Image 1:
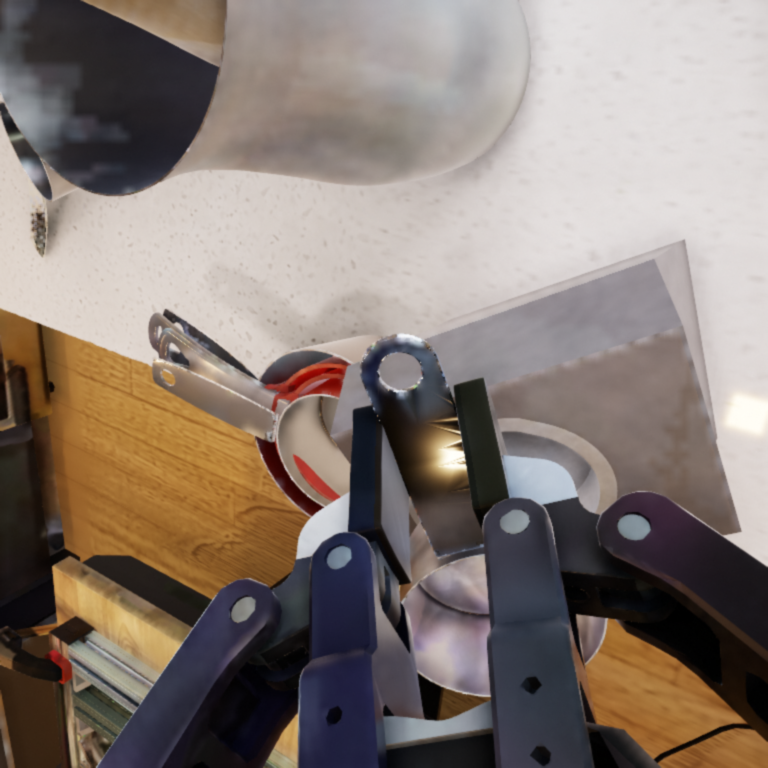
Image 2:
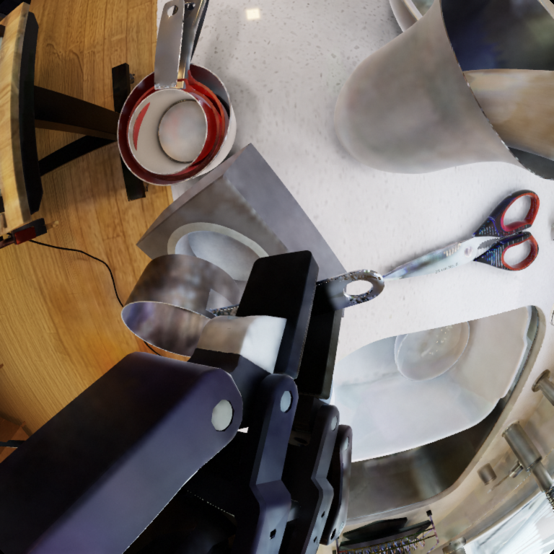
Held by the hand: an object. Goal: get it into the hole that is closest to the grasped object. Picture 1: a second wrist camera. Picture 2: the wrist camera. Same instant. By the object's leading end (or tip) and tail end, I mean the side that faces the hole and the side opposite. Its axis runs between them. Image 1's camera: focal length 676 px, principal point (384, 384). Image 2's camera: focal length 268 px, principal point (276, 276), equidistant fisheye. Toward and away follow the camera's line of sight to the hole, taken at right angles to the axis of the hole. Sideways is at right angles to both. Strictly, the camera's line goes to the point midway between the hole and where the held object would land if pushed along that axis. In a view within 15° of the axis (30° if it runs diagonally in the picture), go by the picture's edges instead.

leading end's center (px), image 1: (490, 556)
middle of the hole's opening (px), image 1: (507, 497)
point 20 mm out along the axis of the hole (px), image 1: (510, 548)
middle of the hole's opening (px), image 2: (220, 269)
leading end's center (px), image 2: (191, 287)
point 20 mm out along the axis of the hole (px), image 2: (206, 298)
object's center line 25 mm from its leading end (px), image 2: (178, 330)
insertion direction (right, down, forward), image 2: [0.23, -0.74, 0.63]
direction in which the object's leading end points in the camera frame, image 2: [0.07, -0.78, 0.62]
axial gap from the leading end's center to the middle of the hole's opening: 17.5 mm
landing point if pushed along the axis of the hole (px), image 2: (204, 262)
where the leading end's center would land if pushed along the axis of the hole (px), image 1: (489, 512)
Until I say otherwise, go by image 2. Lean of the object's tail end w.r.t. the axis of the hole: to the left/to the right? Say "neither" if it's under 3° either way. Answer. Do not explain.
right
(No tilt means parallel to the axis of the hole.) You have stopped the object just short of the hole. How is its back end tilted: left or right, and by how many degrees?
Right, 9°
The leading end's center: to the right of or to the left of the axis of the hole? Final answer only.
left
